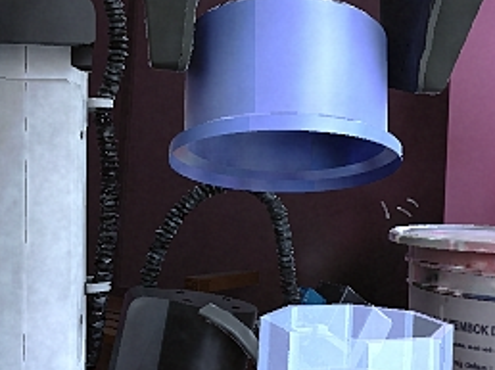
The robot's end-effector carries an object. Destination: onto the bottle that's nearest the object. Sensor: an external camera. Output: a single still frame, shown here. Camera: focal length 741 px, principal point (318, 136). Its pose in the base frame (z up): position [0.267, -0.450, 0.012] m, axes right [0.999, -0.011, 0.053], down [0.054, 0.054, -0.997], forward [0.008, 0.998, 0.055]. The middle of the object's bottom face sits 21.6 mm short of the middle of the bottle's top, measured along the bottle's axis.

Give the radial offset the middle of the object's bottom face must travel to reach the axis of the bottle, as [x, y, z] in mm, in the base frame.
[11.5, 0.9, 0.0]
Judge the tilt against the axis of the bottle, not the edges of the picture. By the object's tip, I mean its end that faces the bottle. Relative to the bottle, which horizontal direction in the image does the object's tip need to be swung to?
Left
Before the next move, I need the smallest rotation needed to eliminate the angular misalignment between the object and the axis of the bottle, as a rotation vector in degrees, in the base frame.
[15, 3, 0]
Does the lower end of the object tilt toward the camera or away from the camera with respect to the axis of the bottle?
Toward
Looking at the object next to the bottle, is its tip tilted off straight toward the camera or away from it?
Its tip is tilted off toward the camera.
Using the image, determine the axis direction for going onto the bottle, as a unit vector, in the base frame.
[0.00, 0.00, -1.00]
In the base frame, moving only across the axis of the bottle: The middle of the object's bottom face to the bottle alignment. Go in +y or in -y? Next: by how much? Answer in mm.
0.9 mm +y
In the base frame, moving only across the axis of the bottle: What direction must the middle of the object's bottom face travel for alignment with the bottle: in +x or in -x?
+x
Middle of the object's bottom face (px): (286, 165)
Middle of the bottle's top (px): (358, 320)
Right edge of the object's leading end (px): (401, 165)
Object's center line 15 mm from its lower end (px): (286, 68)
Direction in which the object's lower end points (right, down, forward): [0.01, 0.95, -0.30]
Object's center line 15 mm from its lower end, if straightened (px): (292, 61)
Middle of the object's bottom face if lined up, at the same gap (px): (365, 170)
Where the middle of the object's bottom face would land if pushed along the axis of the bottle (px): (277, 318)
